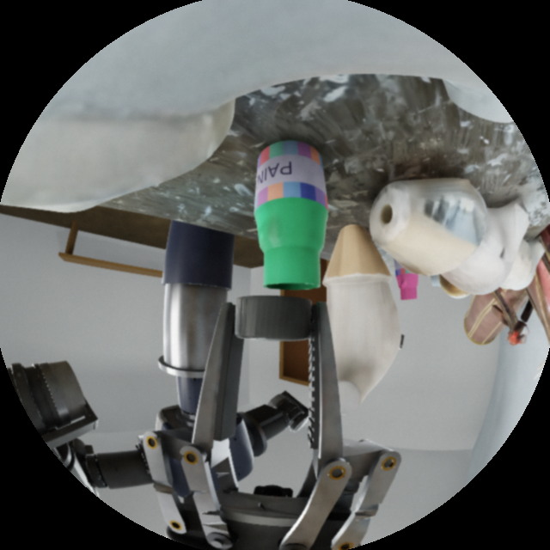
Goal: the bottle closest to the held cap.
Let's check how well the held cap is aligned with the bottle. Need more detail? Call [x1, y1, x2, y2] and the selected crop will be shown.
[180, 220, 350, 390]
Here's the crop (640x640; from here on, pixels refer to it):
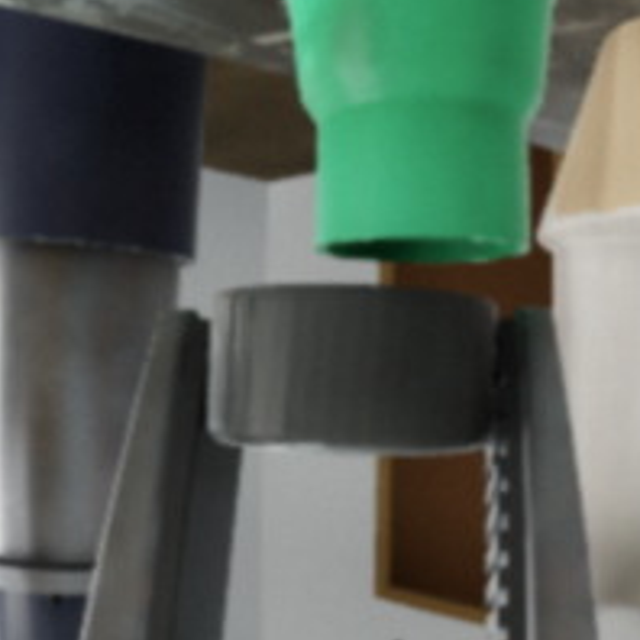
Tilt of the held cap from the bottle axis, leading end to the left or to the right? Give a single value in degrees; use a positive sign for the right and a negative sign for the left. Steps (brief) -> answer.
Leading end at (354, 305)
10 mm back along its center line: (352, 385)
If it were straight, that would be at (353, 384)
The difference has a component of 0.8 px to the left
At about 8.05 px/mm, that's 0.8 / 8.05 = 0.1 mm
Its back end leans asin(0.1 / 10) = 1° that way, so its leading end points to the right
So: 1
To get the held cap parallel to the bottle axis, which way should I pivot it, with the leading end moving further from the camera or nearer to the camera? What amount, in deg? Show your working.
If it were straight, the held cap would be seen about 87° from end-on
It's seen about 83° from end-on
Its back end leans 87 - 83 = 4° nearer to the camera, so its leading end points further from the camera
So: 4° nearer
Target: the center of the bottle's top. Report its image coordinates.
(422, 251)
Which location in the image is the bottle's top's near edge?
(428, 236)
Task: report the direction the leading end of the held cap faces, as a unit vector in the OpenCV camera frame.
[0.03, -0.97, 0.25]
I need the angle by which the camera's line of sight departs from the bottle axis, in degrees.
83
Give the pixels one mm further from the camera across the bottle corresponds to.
1.0
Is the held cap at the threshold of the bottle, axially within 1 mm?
No
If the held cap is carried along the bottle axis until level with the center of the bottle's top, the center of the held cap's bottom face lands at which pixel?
(355, 248)
